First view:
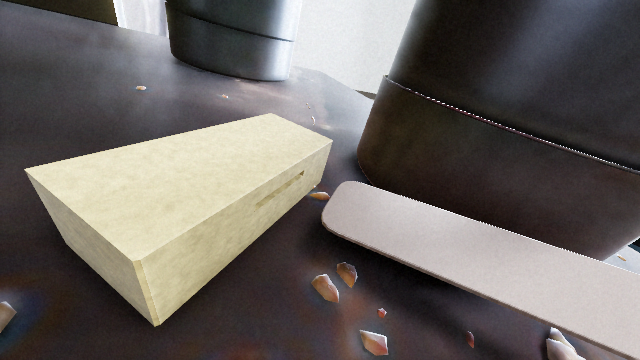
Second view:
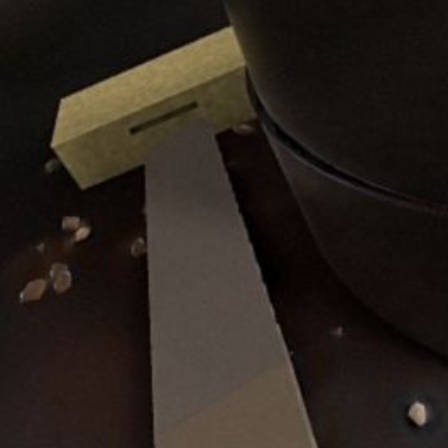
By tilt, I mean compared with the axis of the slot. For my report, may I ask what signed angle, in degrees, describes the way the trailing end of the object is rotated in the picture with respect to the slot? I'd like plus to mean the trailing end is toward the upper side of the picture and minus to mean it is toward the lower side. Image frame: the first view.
+7°
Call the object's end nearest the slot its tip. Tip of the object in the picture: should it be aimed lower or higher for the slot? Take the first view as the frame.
higher
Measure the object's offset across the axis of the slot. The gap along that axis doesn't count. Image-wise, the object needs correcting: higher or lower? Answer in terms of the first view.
Lower
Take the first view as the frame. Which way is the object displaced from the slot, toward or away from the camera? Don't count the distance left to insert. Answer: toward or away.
away
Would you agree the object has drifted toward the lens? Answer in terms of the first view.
No
